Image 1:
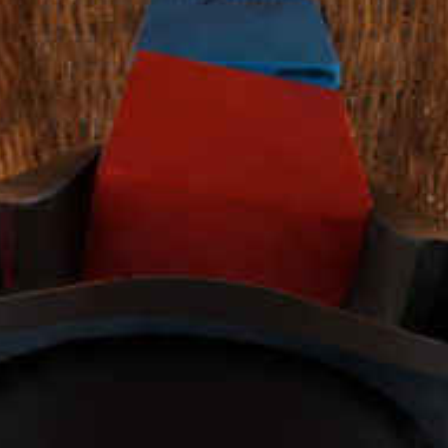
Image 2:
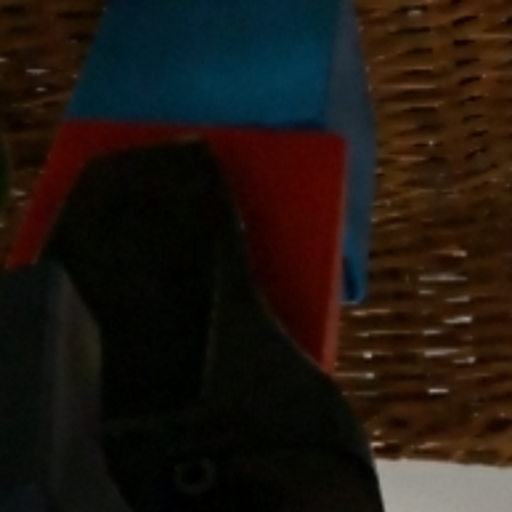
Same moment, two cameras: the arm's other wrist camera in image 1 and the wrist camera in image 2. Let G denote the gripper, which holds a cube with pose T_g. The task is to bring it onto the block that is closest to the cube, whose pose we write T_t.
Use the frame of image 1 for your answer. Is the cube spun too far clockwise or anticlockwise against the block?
clockwise
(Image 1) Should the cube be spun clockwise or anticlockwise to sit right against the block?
anticlockwise
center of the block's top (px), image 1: [230, 153]
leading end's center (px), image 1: [217, 155]
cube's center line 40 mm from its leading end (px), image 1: [211, 266]
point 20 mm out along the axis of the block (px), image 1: [230, 201]
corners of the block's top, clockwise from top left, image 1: [127, 58], [342, 65], [318, 233], [133, 226]
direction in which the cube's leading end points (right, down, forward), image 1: [0.11, -0.45, 0.89]
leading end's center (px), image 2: [212, 222]
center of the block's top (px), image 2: [217, 228]
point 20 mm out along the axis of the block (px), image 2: [200, 310]
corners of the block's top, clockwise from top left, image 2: [49, 142], [324, 115], [366, 305], [136, 314]
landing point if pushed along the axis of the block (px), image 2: [213, 216]
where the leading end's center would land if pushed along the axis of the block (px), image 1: [217, 152]
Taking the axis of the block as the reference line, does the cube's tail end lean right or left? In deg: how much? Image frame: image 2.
0°
